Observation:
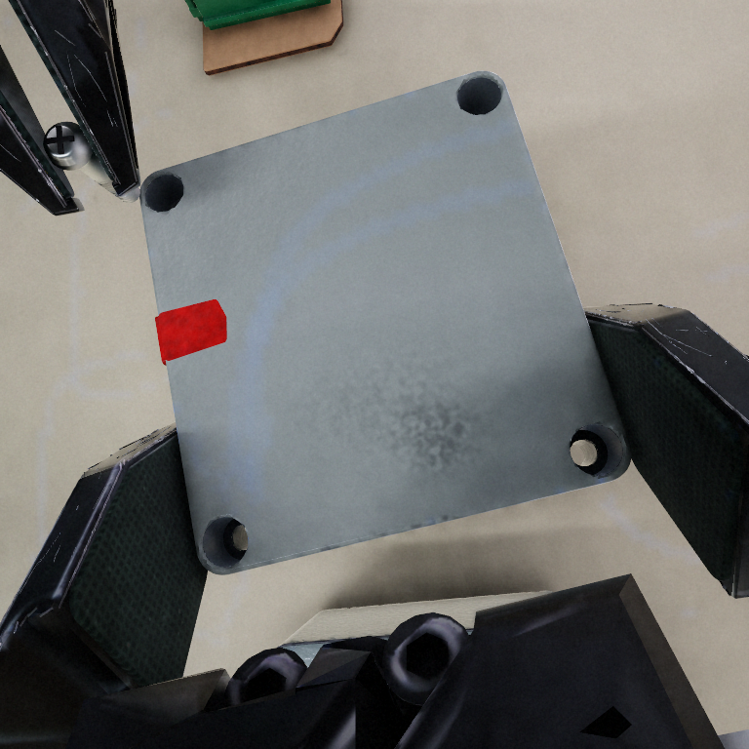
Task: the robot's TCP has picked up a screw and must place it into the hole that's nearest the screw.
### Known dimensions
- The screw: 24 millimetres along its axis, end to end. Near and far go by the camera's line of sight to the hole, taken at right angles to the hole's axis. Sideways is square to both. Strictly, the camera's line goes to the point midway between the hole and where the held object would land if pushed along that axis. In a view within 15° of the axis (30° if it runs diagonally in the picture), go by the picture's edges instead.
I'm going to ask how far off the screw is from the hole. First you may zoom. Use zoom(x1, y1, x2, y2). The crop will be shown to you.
zoom(0, 30, 260, 290)
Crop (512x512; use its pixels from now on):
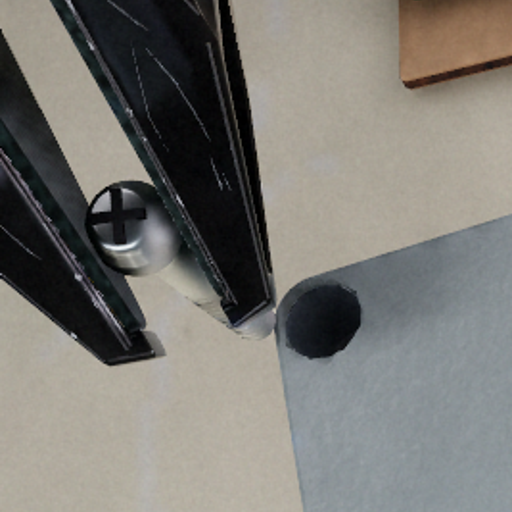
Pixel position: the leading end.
[258, 322]
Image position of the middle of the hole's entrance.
[321, 318]
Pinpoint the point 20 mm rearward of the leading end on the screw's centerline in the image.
[146, 237]
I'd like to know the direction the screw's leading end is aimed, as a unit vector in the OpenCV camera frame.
[0.02, 0.02, 1.00]
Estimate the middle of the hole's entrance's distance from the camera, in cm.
12.2 cm
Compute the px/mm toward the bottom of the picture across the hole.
10.1
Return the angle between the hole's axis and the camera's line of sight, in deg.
39.9°
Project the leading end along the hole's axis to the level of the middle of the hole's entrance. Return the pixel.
[267, 330]
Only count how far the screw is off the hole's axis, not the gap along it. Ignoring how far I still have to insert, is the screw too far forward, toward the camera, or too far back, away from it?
It's too far back.
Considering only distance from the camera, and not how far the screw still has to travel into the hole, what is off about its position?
It is too far from the camera
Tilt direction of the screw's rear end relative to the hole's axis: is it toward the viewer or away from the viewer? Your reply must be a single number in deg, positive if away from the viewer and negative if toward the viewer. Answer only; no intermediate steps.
-12.0
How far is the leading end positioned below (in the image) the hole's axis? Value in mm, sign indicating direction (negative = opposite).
4
